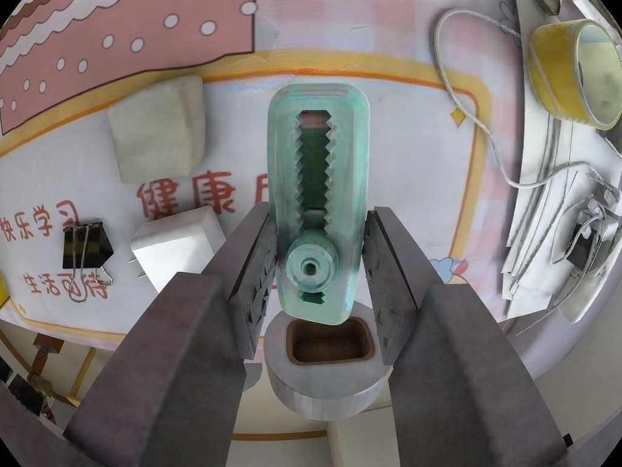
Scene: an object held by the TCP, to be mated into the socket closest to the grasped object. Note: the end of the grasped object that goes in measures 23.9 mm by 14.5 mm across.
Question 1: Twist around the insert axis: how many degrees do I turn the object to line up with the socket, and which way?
18.1°, counterclockwise
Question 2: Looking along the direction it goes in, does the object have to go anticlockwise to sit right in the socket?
Yes
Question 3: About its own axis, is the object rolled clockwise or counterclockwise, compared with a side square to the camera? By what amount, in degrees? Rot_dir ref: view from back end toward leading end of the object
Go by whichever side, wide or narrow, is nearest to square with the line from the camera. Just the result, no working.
12.6° clockwise
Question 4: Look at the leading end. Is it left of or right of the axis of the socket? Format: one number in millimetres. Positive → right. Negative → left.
-5
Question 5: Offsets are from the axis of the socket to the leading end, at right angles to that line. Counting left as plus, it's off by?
5 mm
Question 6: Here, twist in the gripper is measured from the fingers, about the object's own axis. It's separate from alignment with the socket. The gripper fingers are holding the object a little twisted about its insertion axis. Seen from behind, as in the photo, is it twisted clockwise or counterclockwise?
Clockwise
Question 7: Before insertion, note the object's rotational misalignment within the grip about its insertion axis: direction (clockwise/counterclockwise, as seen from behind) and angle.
Clockwise, 12.0°
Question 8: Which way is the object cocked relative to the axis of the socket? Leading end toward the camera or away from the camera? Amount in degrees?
0.8° away
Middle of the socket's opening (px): [329, 339]
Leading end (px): [317, 312]
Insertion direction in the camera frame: [0.00, 0.88, 0.47]
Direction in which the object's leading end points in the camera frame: [0.00, 0.88, 0.48]
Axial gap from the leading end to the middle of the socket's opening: 15 mm
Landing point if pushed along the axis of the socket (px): [316, 339]
